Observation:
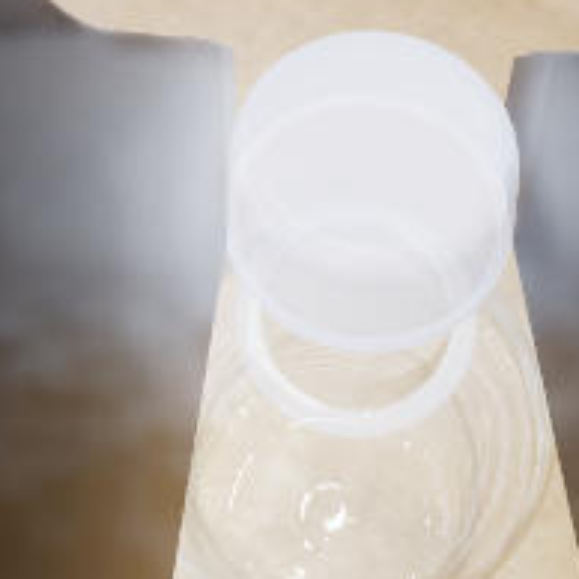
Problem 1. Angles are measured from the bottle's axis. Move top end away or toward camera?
toward
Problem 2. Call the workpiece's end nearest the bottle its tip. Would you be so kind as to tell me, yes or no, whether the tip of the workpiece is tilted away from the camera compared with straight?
No
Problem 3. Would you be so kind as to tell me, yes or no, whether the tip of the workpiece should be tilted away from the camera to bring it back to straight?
Yes
